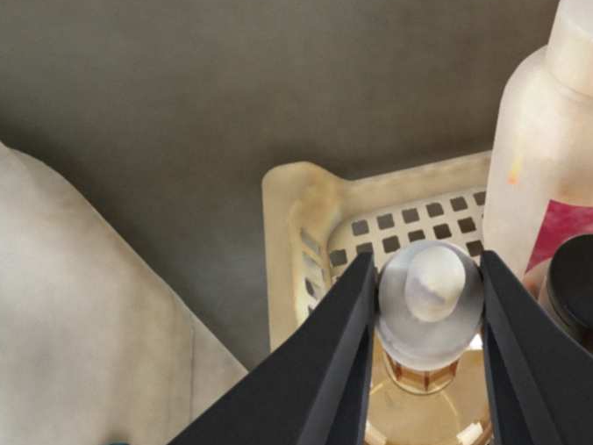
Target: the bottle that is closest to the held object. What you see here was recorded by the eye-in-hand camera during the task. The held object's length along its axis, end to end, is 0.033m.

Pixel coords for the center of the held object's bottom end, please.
x=425, y=312

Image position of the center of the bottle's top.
x=423, y=330

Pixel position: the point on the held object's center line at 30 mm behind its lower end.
x=426, y=281

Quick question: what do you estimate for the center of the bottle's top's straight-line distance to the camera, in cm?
12.2 cm

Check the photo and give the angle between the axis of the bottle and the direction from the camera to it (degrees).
18.6°

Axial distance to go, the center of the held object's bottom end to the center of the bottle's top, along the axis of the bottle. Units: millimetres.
3 mm

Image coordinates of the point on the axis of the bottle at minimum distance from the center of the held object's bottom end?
x=423, y=325

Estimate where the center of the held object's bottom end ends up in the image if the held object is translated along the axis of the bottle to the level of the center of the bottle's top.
x=425, y=317

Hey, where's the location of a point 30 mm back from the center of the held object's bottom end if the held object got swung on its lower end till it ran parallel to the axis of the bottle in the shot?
x=426, y=252

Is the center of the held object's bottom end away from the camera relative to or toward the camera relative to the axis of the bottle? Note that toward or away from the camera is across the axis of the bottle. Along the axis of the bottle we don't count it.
Away

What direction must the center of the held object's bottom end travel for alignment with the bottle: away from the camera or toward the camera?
Toward

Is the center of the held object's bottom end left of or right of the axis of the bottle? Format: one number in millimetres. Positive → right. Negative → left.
0

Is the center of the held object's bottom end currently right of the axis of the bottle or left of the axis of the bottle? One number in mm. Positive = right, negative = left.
0

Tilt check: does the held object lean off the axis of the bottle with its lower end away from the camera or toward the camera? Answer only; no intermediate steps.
Away

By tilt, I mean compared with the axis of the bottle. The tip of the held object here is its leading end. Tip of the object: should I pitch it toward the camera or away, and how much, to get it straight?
Toward, 10.5°
